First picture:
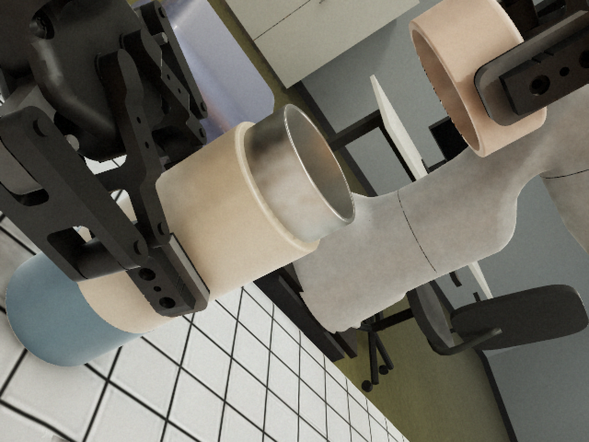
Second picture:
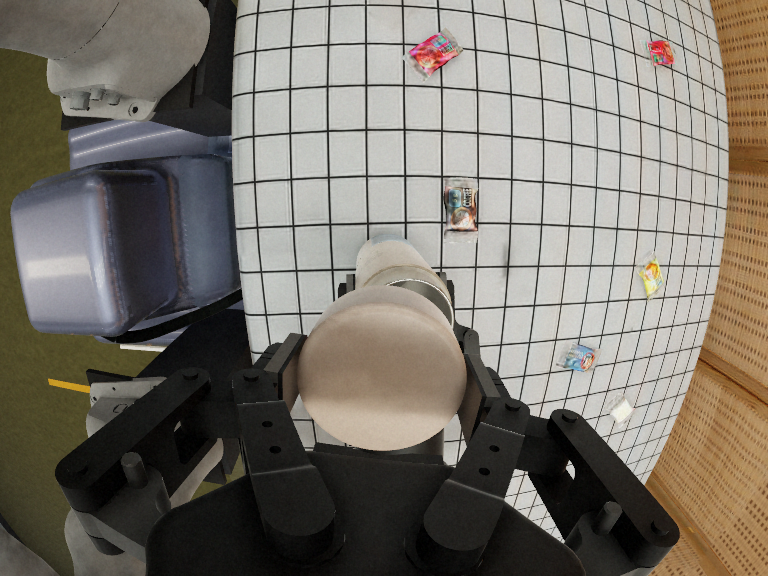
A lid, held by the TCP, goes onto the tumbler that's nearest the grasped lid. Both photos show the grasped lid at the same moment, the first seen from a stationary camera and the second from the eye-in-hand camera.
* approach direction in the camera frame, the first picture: [-0.83, 0.44, 0.35]
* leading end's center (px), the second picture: (382, 356)
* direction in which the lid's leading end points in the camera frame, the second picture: [0.03, -0.25, 0.97]
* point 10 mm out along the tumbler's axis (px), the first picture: (343, 150)
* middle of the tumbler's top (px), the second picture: (407, 324)
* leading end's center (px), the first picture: (445, 91)
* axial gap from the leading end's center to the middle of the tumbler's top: 55.8 mm
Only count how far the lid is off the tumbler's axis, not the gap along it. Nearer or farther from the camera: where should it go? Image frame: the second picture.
farther
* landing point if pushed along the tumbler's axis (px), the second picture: (377, 312)
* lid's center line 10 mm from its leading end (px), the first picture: (467, 78)
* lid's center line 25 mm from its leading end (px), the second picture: (380, 386)
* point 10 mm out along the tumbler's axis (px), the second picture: (410, 331)
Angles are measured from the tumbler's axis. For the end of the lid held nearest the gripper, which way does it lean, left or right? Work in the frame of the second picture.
left
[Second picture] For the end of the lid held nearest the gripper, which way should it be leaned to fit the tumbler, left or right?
right
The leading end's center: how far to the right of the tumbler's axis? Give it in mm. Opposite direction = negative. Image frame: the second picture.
-15.8
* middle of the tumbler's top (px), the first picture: (322, 162)
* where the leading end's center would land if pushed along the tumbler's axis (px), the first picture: (330, 156)
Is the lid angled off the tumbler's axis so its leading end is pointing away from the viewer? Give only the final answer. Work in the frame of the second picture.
yes
